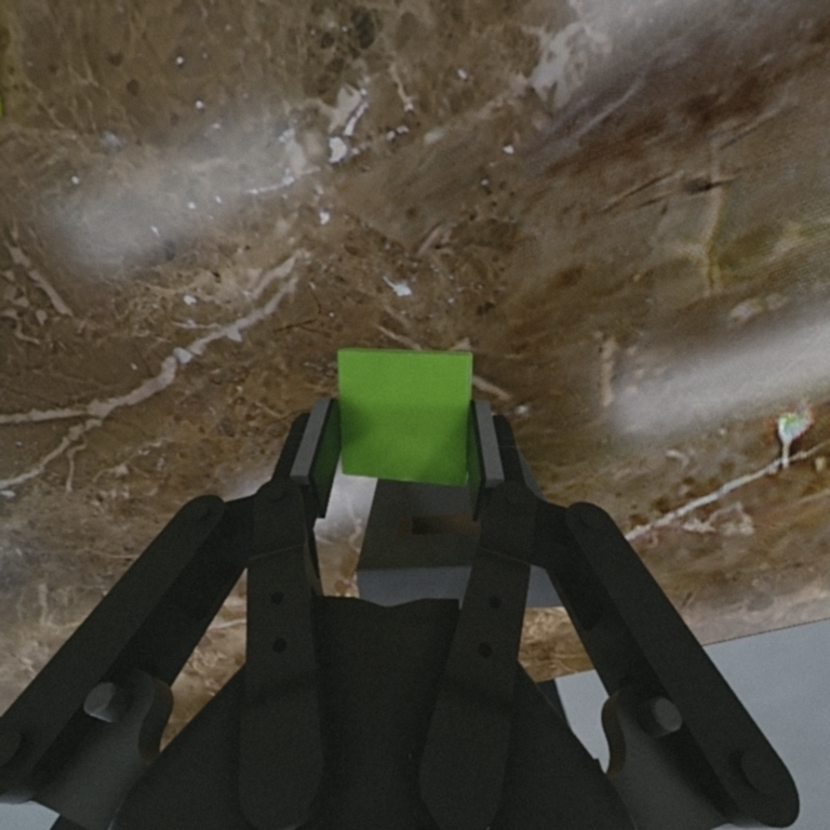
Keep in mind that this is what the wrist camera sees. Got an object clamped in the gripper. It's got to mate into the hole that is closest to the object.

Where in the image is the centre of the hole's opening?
[471, 523]
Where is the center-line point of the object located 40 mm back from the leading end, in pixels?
[405, 374]
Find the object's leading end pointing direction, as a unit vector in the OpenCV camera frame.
[-0.01, 0.97, 0.24]
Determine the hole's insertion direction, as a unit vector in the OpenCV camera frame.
[0.06, 0.94, 0.34]
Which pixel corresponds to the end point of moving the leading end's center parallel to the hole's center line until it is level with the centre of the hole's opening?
[408, 530]
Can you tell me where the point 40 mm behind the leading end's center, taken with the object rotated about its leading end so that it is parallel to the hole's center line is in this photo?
[396, 376]
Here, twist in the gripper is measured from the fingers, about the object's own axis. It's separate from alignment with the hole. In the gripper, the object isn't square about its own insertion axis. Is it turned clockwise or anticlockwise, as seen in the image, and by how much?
clockwise, 11°
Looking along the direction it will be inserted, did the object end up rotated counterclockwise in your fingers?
No
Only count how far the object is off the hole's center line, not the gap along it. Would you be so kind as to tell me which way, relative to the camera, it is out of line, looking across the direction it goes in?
Toward the camera
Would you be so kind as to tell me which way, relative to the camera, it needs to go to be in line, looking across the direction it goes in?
Away from the camera
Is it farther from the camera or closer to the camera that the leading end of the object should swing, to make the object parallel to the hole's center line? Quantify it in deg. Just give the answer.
Farther, 6 degrees
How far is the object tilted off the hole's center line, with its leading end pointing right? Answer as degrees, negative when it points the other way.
-4
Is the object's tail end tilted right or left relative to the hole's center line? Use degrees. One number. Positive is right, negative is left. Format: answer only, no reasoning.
4
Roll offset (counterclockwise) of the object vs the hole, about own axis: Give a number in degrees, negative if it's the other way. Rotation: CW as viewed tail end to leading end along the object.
-10
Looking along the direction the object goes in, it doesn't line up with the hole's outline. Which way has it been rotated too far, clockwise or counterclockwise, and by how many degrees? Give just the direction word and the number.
clockwise 10
